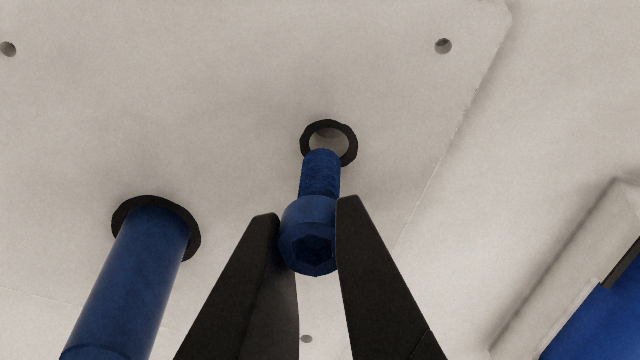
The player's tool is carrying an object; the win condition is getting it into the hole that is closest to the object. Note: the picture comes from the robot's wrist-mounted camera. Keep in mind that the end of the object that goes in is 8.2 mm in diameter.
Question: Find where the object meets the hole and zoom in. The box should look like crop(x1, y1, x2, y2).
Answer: crop(260, 90, 420, 250)
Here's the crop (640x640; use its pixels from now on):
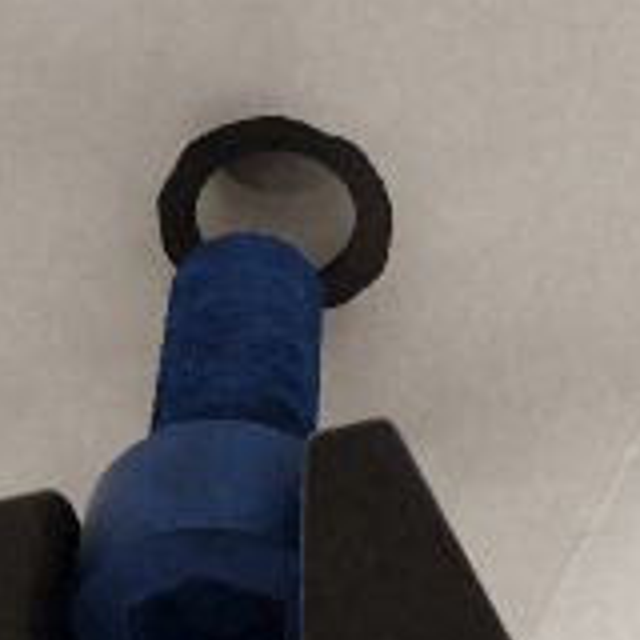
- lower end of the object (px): (246, 292)
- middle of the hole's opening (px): (275, 221)
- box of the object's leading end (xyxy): [170, 226, 323, 356]
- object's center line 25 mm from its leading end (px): (213, 591)
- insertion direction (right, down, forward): [0.05, -0.57, 0.82]
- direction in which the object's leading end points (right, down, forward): [0.06, -0.56, 0.82]
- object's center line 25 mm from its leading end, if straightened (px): (222, 596)
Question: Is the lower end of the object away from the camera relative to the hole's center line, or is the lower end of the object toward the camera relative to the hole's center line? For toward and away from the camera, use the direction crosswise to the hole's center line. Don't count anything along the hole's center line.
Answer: away
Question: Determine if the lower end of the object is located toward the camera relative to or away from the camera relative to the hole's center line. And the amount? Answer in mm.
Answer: away, 1.7 mm
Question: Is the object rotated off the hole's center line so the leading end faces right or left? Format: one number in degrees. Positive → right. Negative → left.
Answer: 1
